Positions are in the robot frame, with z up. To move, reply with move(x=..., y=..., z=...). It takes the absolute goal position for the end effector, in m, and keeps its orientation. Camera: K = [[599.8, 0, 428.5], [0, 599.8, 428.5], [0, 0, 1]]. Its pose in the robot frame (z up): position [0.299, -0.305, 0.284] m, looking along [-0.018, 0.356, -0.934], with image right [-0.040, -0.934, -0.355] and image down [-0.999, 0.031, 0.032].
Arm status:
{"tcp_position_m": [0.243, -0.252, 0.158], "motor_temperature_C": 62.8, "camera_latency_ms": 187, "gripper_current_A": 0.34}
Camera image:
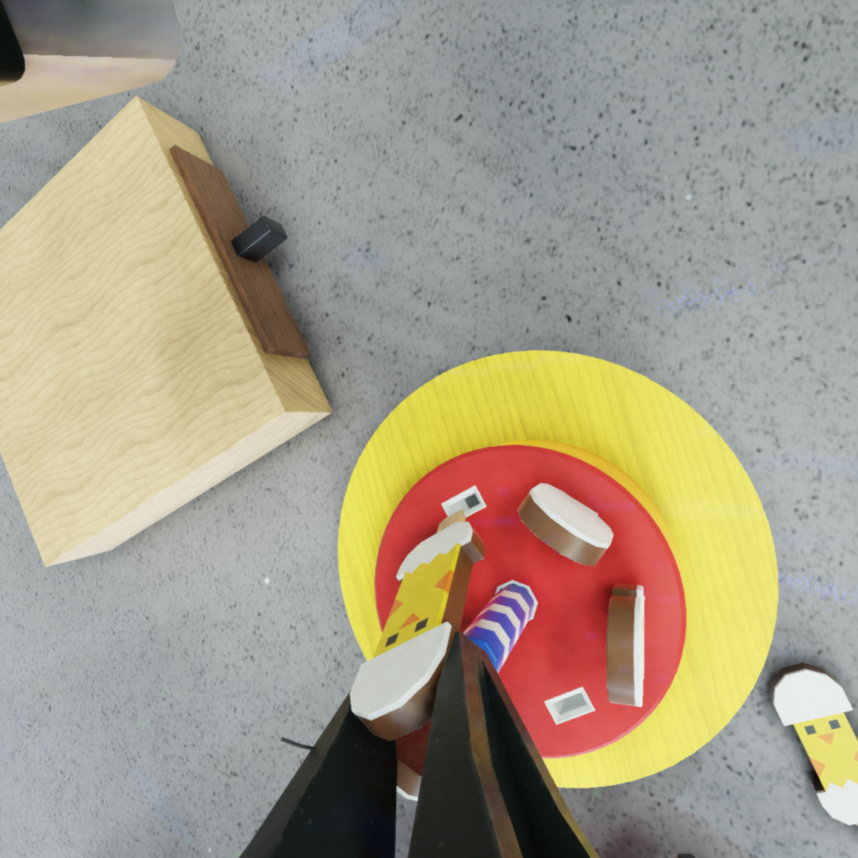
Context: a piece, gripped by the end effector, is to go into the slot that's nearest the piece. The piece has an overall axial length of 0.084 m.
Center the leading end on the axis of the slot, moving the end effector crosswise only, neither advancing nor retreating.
move(x=0.245, y=-0.253, z=0.158)
